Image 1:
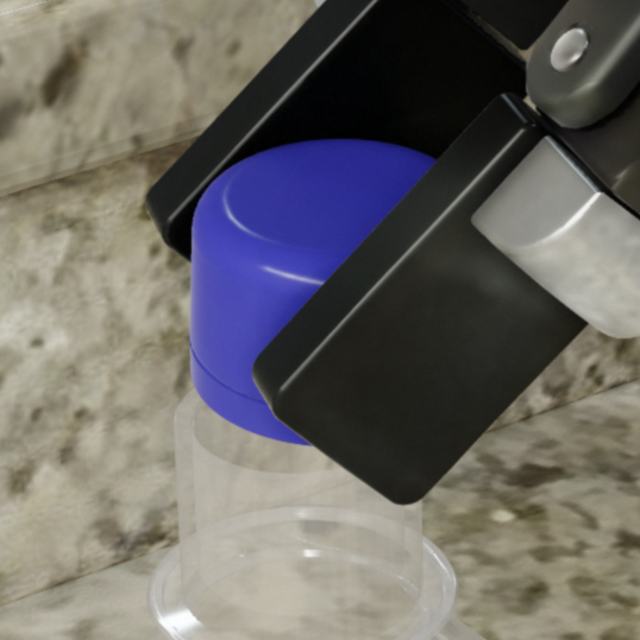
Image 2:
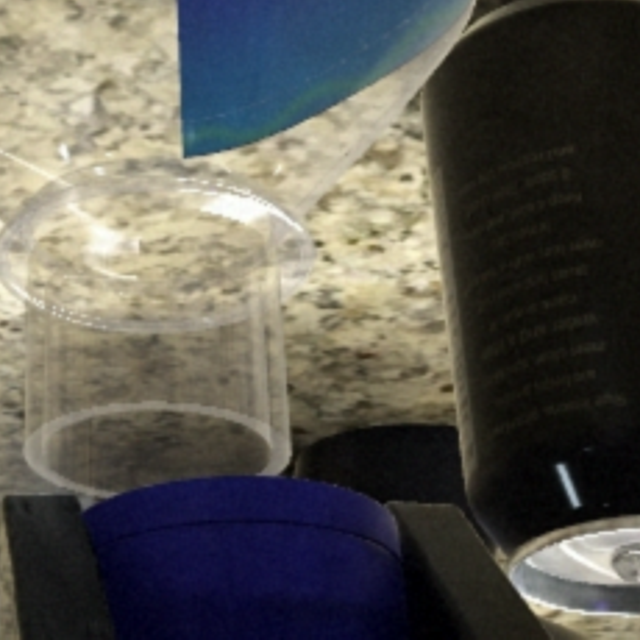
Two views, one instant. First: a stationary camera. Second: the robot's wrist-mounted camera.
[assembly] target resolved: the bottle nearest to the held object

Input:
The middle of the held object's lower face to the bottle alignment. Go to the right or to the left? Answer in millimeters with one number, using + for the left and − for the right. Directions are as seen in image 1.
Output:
+4.5

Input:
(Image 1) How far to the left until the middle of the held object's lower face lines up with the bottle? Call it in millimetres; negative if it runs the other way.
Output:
+4.5

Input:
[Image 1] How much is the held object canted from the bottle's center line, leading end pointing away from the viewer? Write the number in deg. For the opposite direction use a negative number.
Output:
+2

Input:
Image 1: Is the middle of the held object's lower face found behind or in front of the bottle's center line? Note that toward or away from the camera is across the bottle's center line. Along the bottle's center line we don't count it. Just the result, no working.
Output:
In front

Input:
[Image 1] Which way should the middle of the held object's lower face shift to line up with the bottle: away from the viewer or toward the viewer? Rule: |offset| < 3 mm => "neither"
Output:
Away

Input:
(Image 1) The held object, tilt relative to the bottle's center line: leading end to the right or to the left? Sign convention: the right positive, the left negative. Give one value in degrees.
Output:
-1

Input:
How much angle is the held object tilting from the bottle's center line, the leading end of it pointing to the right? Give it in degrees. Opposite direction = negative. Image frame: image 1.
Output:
-1
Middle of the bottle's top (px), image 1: (296, 418)
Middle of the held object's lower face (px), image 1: (339, 369)
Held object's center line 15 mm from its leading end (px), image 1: (339, 239)
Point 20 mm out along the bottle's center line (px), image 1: (290, 246)
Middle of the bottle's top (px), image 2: (156, 455)
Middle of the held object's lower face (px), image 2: (228, 534)
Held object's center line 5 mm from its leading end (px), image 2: (232, 588)
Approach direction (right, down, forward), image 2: [0.06, -0.85, 0.53]
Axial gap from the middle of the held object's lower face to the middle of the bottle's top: 8.5 mm
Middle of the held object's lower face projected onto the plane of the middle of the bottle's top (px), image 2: (224, 447)
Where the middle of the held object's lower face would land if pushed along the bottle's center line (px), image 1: (341, 441)

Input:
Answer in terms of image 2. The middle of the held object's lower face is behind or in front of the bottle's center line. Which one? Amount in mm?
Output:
In front, 1.8 mm

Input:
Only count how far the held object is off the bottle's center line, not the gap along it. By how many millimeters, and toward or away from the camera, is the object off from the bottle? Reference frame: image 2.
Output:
1.8 mm toward the camera.
